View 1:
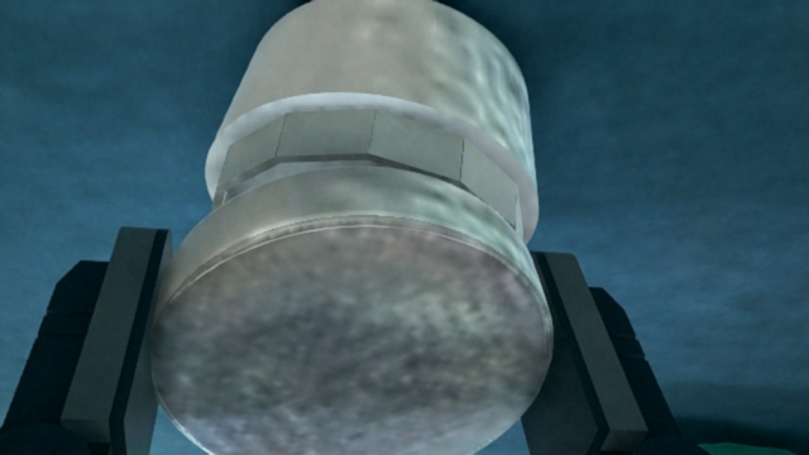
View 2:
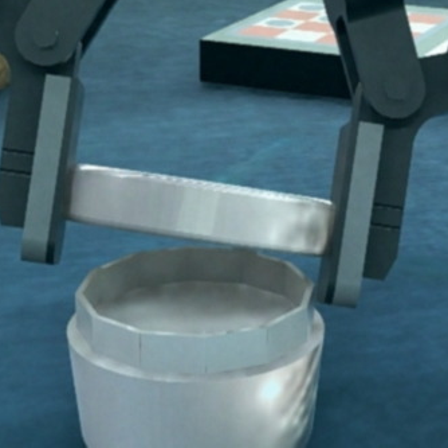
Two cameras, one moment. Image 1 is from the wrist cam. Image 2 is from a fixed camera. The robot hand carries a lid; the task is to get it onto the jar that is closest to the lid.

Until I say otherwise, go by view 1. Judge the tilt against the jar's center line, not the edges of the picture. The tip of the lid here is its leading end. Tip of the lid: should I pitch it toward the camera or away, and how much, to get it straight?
Toward, 19.0°
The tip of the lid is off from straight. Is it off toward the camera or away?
away
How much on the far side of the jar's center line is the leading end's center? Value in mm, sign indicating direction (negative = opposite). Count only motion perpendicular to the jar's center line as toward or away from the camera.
0.2
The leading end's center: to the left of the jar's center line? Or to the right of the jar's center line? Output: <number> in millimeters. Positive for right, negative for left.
-0.1
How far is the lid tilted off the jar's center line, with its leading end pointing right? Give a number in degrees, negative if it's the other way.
-9.2
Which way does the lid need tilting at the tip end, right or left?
Right
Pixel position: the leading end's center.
(352, 316)
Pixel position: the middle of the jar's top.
(363, 251)
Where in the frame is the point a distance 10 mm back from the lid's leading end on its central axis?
(355, 367)
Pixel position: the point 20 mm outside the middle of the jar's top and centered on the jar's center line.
(344, 369)
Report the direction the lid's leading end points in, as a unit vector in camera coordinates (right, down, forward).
[-0.09, -0.63, 0.77]
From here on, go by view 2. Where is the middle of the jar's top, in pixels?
(196, 288)
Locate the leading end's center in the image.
(194, 238)
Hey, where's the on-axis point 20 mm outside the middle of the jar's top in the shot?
(194, 197)
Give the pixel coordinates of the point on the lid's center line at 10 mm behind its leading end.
(201, 190)
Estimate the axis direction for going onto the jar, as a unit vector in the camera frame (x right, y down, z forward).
[0.00, 0.95, 0.31]
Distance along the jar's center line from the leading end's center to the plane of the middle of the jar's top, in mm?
11.3 mm
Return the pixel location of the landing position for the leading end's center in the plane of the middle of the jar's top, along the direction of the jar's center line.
(195, 288)
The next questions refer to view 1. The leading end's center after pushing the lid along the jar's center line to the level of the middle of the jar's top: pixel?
(363, 252)
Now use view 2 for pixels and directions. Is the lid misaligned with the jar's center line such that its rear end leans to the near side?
no
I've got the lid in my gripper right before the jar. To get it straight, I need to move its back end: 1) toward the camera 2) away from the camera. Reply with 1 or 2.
1
